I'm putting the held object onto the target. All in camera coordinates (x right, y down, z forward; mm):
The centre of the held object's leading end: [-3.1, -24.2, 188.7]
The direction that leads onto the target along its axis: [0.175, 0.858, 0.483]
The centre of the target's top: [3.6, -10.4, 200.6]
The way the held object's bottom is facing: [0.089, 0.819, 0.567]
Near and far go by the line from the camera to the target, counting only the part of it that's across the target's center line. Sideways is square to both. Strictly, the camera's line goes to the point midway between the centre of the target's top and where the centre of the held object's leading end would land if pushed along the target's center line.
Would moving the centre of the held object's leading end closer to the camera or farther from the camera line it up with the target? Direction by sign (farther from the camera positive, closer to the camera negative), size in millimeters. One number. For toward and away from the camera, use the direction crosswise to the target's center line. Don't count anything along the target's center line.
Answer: 3.3
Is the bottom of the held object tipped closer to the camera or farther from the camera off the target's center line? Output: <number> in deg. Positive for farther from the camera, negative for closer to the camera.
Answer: 6
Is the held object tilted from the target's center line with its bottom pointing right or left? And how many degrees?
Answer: left, 5 degrees
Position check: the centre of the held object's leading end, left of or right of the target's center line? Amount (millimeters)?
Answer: left, 3.8 mm
